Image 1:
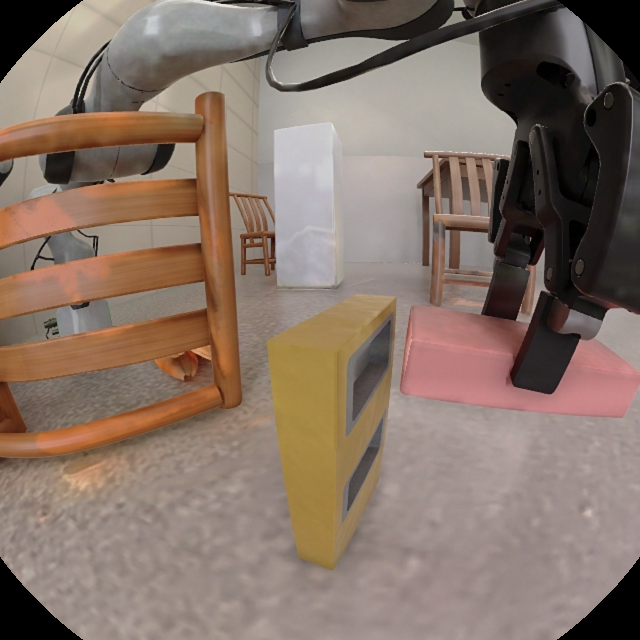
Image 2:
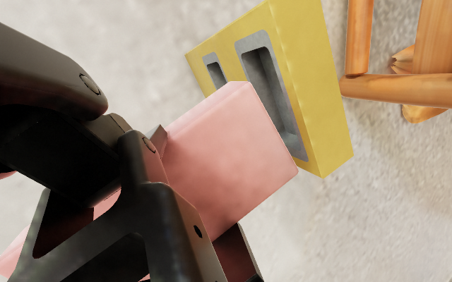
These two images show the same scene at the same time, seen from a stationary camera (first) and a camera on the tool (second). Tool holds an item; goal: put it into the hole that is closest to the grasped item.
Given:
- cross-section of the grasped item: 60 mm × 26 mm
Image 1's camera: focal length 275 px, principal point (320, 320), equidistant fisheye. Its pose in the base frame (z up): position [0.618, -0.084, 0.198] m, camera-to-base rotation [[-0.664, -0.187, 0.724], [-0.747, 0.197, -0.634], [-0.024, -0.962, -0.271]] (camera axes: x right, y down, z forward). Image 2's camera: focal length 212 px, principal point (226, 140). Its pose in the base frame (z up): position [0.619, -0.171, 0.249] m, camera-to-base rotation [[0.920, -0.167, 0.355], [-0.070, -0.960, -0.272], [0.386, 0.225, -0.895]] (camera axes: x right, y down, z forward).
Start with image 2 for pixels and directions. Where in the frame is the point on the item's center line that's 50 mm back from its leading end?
(193, 181)
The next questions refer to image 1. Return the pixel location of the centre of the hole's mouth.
(375, 363)
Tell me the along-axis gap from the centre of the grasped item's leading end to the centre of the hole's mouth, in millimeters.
13.9 mm
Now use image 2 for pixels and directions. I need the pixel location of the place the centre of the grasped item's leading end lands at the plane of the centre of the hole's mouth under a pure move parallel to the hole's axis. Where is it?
(286, 113)
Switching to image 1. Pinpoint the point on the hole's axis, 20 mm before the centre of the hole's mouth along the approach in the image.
(414, 369)
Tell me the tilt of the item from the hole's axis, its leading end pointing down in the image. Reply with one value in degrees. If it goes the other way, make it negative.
-2
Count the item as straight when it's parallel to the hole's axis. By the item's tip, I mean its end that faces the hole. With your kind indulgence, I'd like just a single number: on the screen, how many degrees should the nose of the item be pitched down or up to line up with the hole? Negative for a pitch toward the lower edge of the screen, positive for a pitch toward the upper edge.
-2°
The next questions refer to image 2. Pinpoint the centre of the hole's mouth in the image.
(270, 102)
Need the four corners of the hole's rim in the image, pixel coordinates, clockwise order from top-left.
(239, 54), (267, 45), (302, 152), (273, 140)
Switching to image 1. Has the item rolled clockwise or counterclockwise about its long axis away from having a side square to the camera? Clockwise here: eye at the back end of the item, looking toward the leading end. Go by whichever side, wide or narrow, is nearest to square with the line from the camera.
Counterclockwise
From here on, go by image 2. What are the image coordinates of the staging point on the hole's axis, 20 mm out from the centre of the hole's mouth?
(244, 118)
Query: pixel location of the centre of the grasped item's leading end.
(266, 126)
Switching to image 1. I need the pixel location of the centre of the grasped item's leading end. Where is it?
(406, 341)
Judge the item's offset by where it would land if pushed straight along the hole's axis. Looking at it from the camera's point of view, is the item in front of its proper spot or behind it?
behind
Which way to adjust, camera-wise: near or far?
Near.
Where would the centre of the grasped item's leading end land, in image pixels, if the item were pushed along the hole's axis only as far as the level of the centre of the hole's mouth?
(379, 338)
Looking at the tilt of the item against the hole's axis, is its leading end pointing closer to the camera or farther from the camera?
Closer
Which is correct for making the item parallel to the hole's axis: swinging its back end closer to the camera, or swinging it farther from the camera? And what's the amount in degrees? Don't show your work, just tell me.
Closer, 9°
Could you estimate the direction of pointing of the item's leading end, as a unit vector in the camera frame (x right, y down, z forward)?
[-0.94, -0.15, 0.29]
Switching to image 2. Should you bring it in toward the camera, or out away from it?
Out away from it
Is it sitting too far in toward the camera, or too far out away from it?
Too far in toward the camera
